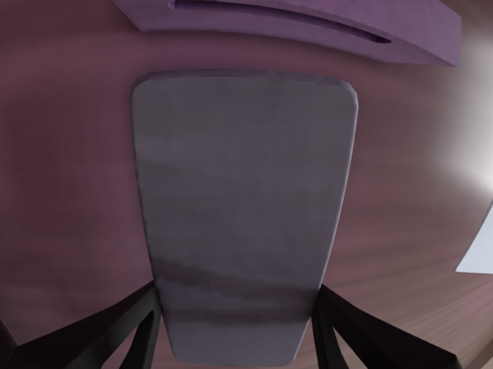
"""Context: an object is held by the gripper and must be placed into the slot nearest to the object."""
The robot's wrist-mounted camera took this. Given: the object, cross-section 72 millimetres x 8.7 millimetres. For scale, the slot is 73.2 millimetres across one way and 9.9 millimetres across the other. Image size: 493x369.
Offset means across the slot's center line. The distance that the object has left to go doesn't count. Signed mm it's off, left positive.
13.8 mm
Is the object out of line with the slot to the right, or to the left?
left
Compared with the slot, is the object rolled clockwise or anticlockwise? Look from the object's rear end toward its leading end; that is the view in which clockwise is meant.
anticlockwise
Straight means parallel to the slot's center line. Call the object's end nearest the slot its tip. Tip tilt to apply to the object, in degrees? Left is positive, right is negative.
-2°
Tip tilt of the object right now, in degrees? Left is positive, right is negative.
+2°
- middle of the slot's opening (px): (294, 16)
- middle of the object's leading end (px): (244, 69)
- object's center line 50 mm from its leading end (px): (240, 217)
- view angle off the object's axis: 87°
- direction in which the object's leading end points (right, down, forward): [0.02, -0.89, -0.45]
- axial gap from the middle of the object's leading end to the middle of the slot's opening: 0.0186 m
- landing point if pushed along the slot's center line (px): (248, 11)
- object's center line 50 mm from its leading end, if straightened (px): (235, 217)
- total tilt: 2°
